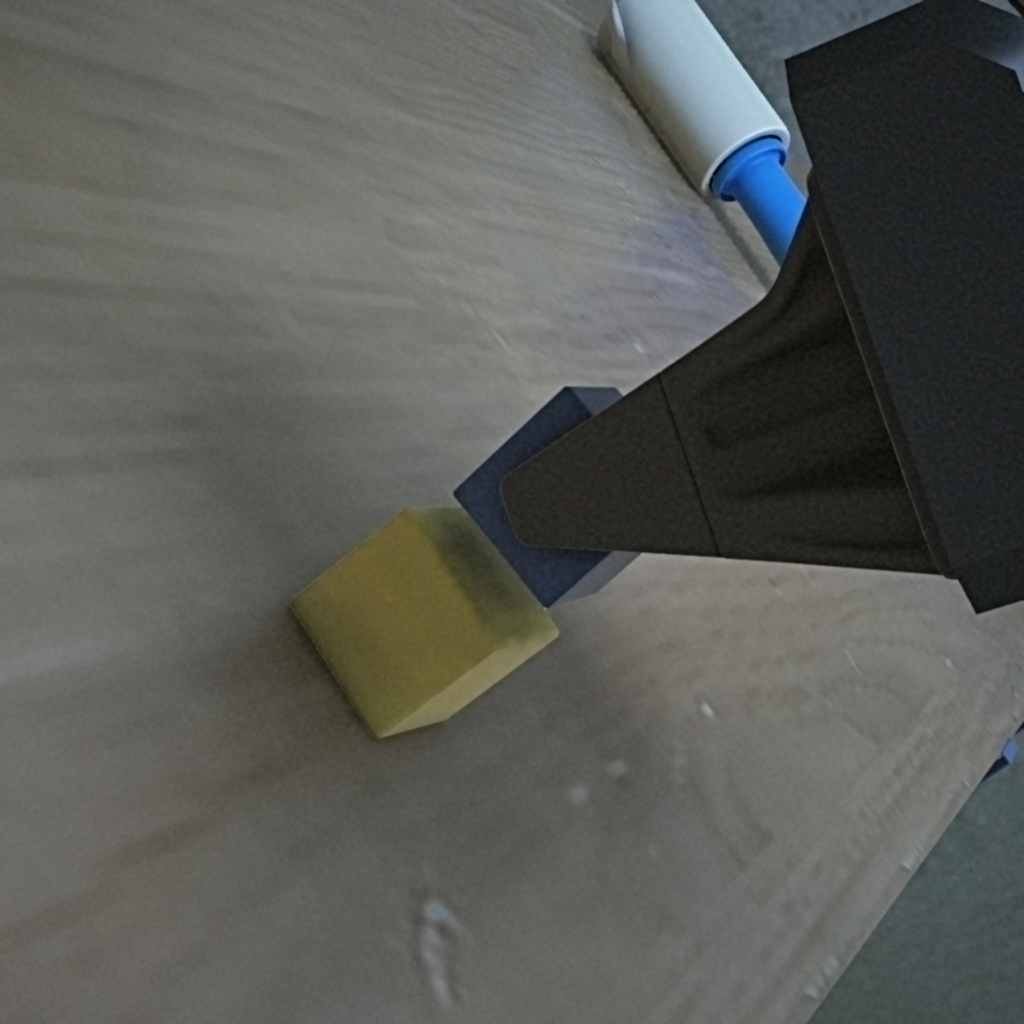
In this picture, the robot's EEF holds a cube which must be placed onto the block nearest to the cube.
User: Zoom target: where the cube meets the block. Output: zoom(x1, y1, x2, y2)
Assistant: zoom(330, 430, 650, 750)
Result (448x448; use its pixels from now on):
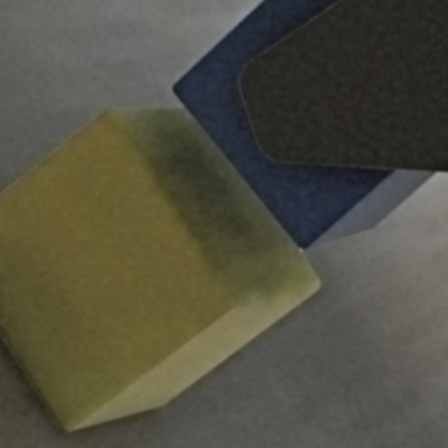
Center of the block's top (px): (220, 197)
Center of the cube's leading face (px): (272, 162)
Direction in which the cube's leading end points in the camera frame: [-0.70, 0.65, 0.30]
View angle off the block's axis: 69 degrees
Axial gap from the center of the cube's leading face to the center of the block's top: 8 mm
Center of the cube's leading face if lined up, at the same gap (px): (268, 160)
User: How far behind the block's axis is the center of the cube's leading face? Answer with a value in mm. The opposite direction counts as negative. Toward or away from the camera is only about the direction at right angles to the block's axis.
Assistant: 1
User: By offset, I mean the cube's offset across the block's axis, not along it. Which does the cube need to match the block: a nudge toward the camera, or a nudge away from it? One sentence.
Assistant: It needs a nudge toward the camera.
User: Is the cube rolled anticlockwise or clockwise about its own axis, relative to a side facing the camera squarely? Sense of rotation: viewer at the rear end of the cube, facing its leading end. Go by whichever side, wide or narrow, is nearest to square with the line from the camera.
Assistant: Clockwise
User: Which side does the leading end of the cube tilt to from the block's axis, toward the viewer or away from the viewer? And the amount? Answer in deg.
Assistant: 1 degree toward
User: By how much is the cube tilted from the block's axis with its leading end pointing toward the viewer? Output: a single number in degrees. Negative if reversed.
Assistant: 1
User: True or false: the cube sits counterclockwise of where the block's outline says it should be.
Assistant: True.
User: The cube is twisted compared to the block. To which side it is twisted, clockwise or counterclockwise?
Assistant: Counterclockwise
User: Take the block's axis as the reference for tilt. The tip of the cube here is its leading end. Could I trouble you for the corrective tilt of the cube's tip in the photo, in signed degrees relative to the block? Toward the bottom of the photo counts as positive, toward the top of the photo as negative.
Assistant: -4°
